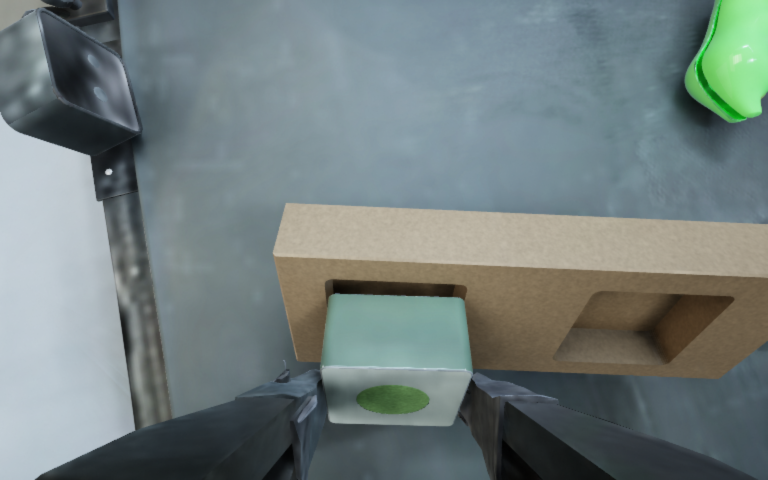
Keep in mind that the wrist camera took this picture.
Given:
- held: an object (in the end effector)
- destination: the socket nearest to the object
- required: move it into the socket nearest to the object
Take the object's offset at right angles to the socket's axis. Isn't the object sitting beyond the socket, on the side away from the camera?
Yes
